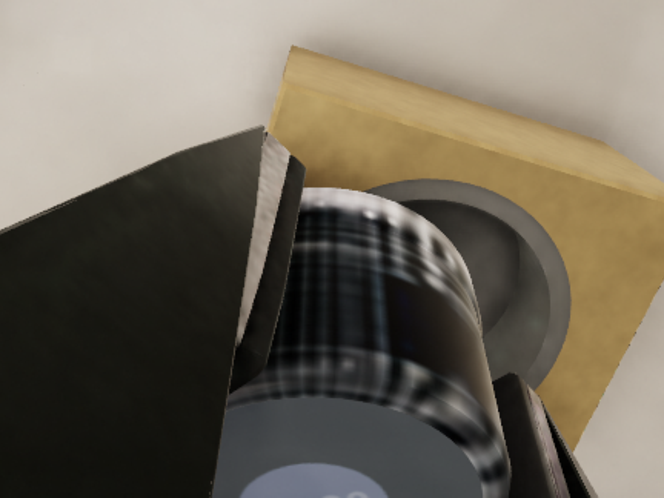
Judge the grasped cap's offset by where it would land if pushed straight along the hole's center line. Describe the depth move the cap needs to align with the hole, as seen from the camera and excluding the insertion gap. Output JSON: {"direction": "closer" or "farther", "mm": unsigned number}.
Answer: {"direction": "farther", "mm": 10.7}
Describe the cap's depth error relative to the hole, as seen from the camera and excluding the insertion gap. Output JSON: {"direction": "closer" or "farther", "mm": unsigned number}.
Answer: {"direction": "closer", "mm": 10.7}
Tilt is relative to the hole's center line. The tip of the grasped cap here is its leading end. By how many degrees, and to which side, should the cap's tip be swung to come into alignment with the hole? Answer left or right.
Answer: 3 degrees, left
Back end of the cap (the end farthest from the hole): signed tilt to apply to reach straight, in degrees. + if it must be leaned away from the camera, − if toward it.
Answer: -11°
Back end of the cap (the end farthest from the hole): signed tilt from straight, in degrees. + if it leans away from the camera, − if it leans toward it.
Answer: 11°
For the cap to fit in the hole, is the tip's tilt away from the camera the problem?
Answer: No
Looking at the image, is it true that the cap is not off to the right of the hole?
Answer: Yes
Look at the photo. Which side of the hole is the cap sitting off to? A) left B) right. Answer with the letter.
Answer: A
